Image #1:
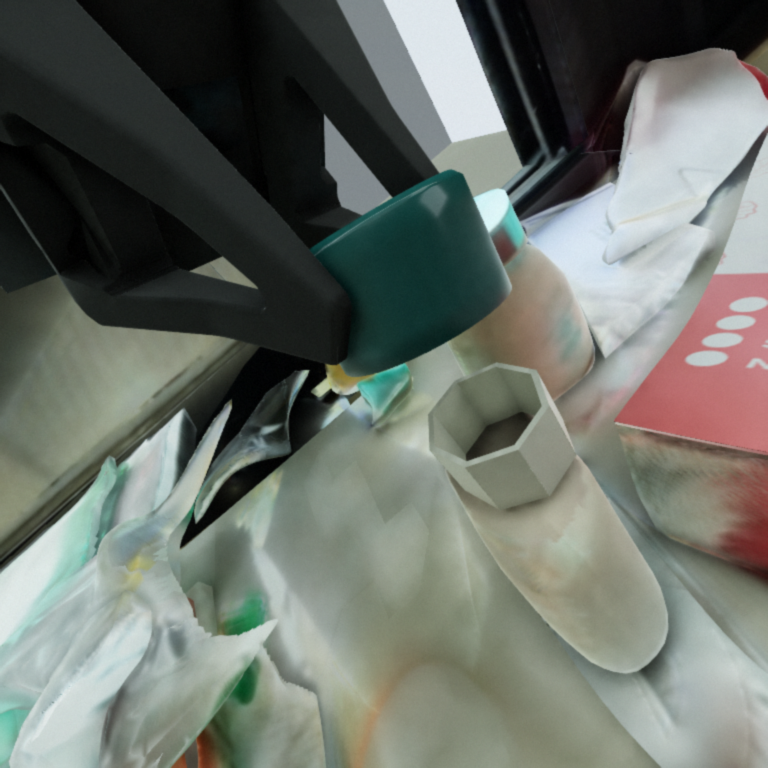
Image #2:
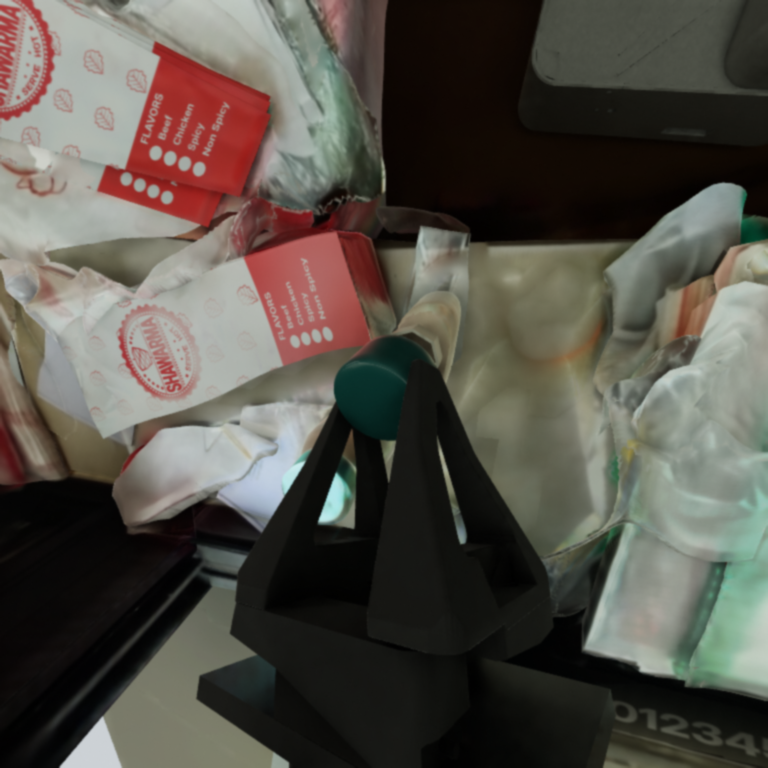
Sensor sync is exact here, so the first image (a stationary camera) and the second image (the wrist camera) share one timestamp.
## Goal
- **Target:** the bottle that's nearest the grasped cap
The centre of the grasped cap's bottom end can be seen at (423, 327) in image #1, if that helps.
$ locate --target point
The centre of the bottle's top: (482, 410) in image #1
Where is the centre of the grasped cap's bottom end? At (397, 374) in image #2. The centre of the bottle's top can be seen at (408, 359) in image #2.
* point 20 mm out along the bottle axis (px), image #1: (440, 349)
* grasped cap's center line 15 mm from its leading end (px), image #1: (386, 256)
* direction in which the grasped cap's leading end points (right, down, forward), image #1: [0.48, 0.83, 0.28]
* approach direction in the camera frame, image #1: [0.55, 0.65, 0.52]
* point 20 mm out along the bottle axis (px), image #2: (399, 370)
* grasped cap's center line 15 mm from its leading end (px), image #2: (382, 394)
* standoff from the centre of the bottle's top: 26.3 mm
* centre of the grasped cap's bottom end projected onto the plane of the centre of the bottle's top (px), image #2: (408, 360)
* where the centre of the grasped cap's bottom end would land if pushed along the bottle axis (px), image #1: (480, 410)

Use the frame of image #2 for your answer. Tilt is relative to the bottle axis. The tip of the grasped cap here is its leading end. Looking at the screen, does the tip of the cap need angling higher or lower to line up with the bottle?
Lower

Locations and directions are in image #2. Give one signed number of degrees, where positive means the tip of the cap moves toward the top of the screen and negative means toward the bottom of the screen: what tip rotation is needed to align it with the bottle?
-14

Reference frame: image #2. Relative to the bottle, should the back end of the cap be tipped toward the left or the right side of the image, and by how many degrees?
Toward the right side, 10 degrees

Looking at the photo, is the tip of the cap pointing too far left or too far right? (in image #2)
It's pointing too far right.

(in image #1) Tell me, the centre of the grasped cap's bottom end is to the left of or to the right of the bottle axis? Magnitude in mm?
0.2 mm left
